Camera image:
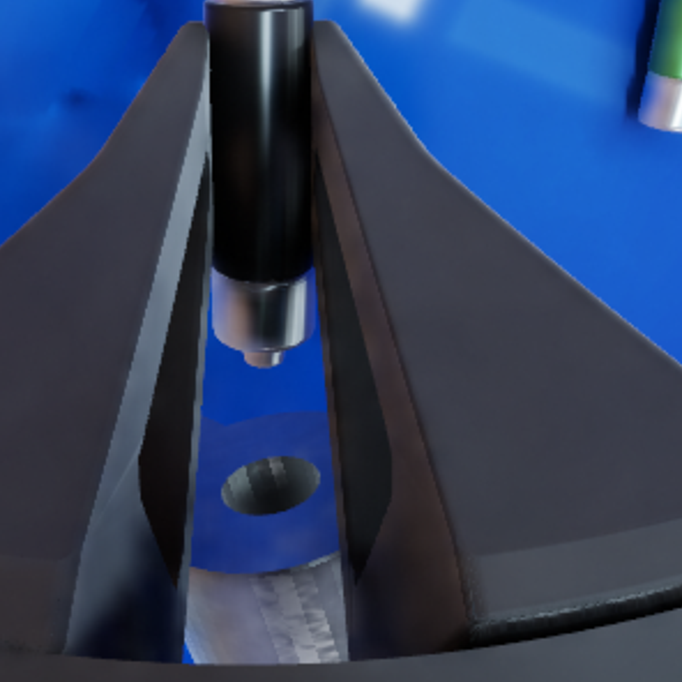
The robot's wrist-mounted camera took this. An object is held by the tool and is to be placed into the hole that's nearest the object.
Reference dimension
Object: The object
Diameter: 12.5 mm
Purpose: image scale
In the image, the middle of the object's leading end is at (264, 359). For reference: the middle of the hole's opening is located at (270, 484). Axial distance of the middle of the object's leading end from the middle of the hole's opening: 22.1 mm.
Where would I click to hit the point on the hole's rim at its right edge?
(319, 472)

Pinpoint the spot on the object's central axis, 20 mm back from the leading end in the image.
(262, 218)

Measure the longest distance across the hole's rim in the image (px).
101

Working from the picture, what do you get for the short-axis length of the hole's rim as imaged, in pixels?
56

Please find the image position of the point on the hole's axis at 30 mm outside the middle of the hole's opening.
(218, 308)

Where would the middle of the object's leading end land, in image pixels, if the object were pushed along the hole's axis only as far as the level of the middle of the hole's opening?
(300, 486)

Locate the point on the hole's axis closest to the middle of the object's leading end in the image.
(233, 359)

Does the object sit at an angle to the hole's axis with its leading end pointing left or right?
Left

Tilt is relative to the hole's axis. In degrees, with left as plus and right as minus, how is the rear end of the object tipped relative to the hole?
-12°

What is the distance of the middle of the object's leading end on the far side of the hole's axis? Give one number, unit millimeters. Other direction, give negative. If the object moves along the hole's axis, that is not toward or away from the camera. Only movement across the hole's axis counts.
-2.0

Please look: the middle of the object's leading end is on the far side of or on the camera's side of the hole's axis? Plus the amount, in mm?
2.0 mm to the camera's side

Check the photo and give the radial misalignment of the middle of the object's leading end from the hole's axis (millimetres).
4.2
